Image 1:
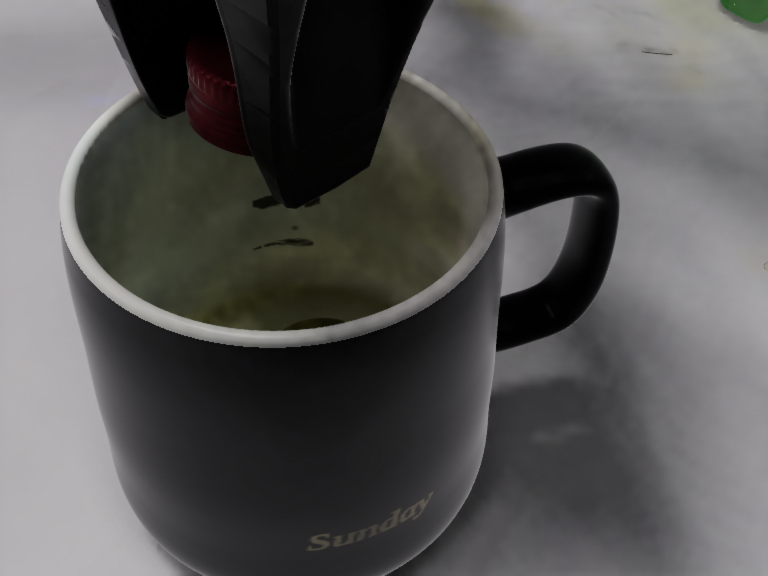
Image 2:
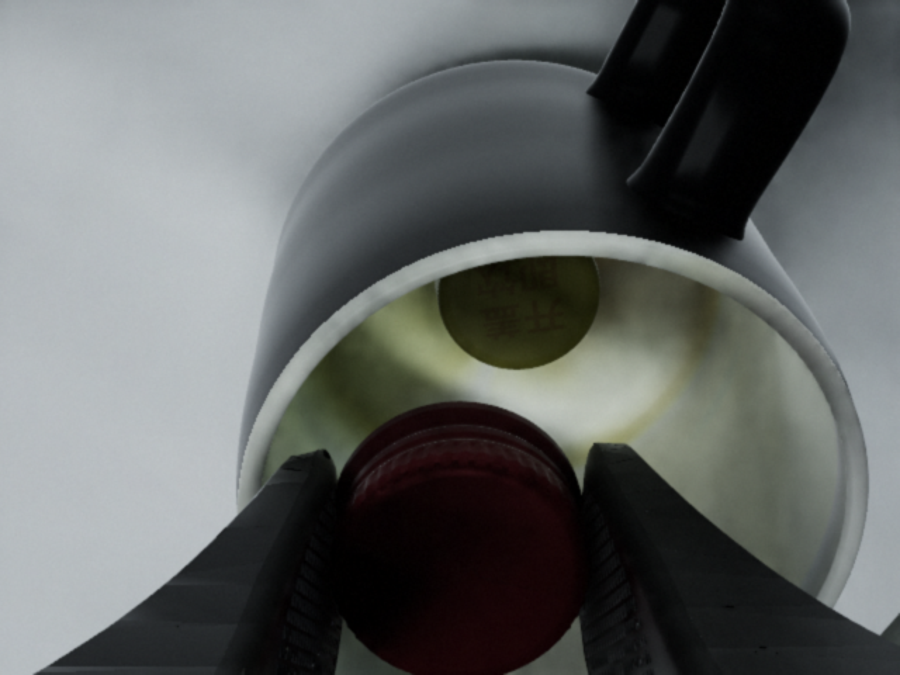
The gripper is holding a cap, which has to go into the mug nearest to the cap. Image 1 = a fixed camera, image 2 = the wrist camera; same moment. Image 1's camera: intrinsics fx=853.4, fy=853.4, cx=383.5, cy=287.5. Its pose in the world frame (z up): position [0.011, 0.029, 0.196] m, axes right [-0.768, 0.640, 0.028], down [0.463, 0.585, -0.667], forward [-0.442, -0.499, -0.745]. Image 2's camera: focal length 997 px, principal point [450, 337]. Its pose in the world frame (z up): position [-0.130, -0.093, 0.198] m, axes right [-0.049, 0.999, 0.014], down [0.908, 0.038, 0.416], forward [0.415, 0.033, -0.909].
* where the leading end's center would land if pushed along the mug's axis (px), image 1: [269, 125]
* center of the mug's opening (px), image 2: [553, 535]
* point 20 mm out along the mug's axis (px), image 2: [573, 644]
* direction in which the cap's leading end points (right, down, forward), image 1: [-0.10, 0.70, 0.70]
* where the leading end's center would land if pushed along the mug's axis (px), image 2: [456, 499]

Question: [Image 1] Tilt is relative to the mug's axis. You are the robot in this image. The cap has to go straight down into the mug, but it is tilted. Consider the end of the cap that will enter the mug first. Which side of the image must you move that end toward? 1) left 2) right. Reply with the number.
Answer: 2

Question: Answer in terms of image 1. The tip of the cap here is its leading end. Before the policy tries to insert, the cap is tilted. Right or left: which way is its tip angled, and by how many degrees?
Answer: Left, 5 degrees
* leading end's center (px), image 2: [457, 516]
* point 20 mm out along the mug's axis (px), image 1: [279, 77]
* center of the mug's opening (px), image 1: [285, 169]

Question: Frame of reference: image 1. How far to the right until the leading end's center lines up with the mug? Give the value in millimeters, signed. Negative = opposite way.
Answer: 2.5

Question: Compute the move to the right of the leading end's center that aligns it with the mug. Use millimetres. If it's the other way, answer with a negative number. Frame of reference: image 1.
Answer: 2.5

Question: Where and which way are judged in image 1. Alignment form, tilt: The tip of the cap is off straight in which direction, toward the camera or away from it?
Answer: The tip is off straight by 3° toward the camera.

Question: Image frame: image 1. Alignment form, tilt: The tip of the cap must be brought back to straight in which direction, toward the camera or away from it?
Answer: The tip must be brought back 3° away from the camera.
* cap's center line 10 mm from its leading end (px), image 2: [460, 561]
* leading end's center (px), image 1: [267, 109]

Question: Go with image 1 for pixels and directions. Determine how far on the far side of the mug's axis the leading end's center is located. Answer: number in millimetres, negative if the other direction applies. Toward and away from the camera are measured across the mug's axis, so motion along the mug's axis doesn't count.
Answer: 13.4

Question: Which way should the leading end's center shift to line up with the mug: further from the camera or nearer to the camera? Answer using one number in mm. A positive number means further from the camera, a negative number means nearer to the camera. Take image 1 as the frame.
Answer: -13.4

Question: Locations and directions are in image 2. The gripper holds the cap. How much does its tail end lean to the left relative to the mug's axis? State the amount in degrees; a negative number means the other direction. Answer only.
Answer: -1

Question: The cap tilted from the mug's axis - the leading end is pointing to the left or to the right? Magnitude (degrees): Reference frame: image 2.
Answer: left, 1 degree

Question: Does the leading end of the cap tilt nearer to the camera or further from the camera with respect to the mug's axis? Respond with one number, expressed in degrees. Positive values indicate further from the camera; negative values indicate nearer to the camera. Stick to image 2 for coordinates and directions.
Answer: 5
